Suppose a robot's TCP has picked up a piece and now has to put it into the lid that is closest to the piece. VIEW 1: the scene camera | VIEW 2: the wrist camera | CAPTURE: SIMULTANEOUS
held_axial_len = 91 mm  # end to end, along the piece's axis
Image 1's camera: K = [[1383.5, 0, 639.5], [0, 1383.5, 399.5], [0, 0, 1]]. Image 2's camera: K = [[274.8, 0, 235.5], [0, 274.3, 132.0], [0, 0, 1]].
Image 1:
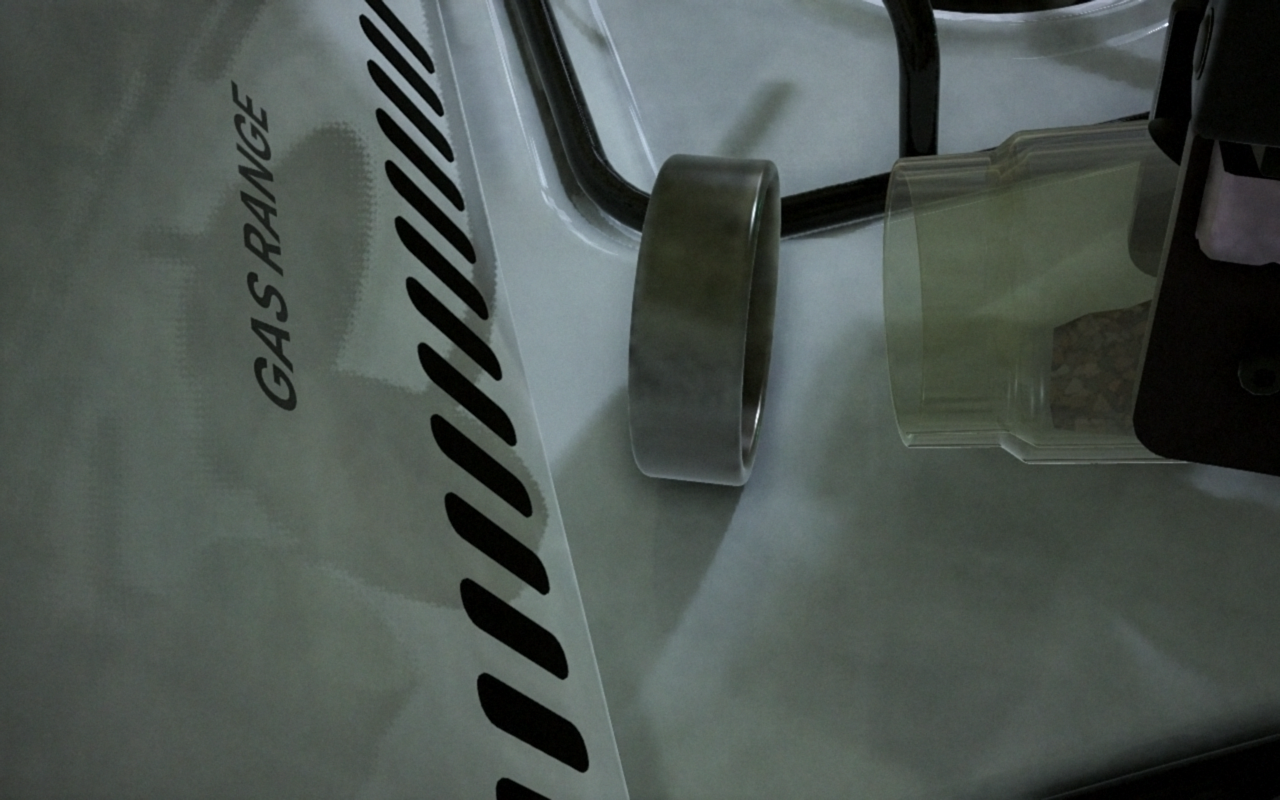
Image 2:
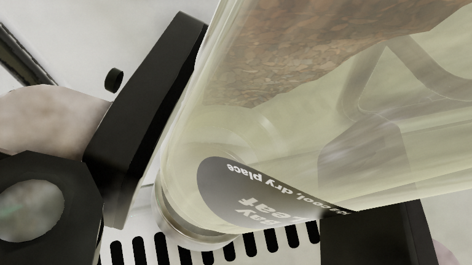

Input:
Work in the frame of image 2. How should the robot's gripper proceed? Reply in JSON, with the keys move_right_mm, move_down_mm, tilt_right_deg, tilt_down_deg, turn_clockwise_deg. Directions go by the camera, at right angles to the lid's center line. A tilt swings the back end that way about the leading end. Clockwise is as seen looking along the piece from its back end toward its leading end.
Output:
{"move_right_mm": 2.9, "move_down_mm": -3.2, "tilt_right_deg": -2, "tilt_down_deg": -11, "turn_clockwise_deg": 0}
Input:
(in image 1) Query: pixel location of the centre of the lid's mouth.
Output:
(761, 324)
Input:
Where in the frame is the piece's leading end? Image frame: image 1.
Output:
(904, 304)
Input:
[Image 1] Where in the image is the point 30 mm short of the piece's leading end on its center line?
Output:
(1146, 292)
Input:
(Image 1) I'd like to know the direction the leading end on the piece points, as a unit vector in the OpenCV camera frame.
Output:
[-0.95, 0.03, 0.32]
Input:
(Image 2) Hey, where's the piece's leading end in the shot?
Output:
(216, 172)
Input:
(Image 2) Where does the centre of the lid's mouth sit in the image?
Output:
(210, 187)
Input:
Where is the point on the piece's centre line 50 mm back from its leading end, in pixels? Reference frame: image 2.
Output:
(298, 103)
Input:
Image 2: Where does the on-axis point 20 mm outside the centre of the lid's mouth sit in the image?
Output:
(226, 163)
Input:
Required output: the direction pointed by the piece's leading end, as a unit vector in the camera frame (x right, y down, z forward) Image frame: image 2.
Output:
[-0.38, 0.39, 0.84]
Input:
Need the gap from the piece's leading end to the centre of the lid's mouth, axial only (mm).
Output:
18 mm
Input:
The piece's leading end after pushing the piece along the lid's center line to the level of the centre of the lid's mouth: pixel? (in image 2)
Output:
(202, 193)
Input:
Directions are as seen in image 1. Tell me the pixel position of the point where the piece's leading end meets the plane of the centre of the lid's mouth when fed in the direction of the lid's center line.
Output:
(764, 292)
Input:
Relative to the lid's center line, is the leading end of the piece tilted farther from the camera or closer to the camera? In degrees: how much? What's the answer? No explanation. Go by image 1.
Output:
Farther, 8 degrees
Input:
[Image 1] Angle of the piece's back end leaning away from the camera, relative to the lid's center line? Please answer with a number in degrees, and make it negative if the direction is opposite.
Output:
-8
